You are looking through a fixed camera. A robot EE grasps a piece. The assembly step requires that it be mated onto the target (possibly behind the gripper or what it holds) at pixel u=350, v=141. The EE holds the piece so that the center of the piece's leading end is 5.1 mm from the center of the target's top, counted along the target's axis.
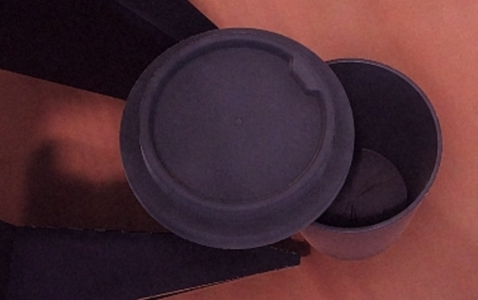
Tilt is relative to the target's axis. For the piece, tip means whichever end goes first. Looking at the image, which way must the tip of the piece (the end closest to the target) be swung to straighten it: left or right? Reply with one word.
right
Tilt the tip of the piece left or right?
Right
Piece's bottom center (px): (239, 136)
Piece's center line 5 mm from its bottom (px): (238, 124)
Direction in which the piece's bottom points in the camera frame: [-0.14, 0.41, 0.90]
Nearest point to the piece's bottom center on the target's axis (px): (350, 130)
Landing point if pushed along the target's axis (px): (243, 146)
